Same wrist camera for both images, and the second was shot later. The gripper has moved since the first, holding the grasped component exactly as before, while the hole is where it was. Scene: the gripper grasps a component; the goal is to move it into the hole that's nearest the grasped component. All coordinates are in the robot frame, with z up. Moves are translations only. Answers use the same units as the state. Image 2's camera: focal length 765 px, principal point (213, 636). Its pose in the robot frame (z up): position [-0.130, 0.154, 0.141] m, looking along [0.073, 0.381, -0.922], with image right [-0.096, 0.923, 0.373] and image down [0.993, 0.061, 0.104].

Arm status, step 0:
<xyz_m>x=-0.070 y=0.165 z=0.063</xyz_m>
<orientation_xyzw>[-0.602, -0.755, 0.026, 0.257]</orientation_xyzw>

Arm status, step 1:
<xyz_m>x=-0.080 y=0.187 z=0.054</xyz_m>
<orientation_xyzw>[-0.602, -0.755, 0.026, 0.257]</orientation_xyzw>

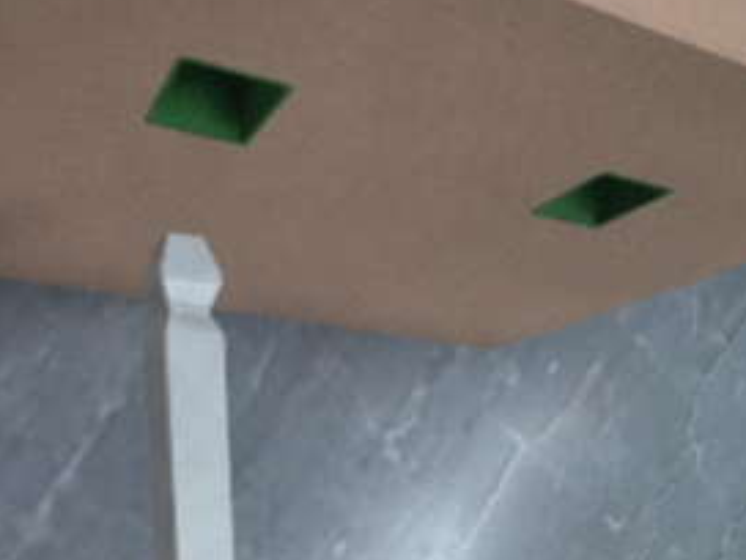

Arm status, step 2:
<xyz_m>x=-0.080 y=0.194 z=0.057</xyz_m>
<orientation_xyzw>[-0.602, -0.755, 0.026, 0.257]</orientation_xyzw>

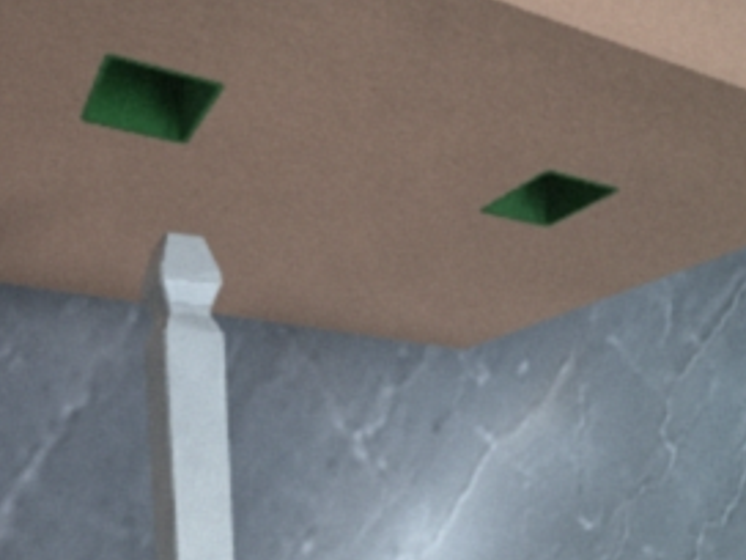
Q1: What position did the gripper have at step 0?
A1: x=-0.070 y=0.165 z=0.063

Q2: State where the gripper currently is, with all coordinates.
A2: x=-0.080 y=0.194 z=0.057
